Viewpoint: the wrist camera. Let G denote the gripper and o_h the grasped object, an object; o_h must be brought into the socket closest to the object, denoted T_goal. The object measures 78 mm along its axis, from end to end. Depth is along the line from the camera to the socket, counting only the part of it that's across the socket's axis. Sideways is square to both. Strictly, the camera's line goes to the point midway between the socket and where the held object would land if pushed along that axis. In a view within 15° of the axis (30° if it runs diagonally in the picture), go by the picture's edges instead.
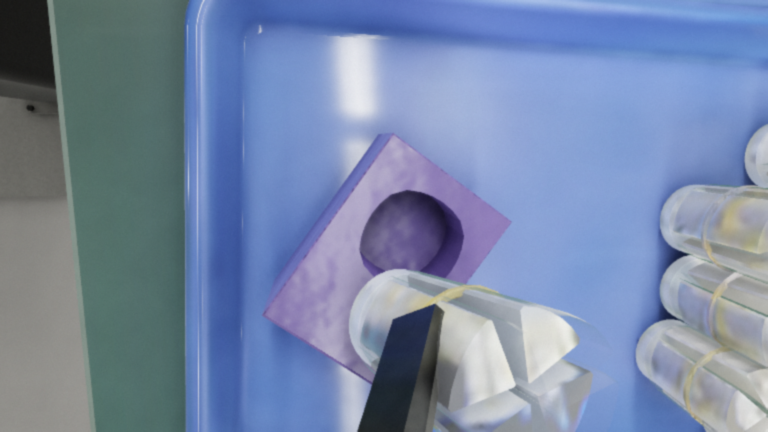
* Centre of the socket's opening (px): (412, 242)
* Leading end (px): (394, 318)
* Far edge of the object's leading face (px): (414, 356)
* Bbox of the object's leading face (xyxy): [347, 268, 436, 367]
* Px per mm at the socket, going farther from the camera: 2.4
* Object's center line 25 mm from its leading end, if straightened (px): (404, 345)
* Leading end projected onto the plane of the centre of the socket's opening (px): (386, 299)

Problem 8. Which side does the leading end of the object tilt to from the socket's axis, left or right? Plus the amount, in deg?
19 degrees left

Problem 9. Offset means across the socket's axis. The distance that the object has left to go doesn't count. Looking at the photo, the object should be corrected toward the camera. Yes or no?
Yes

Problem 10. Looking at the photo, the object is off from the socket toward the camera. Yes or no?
No
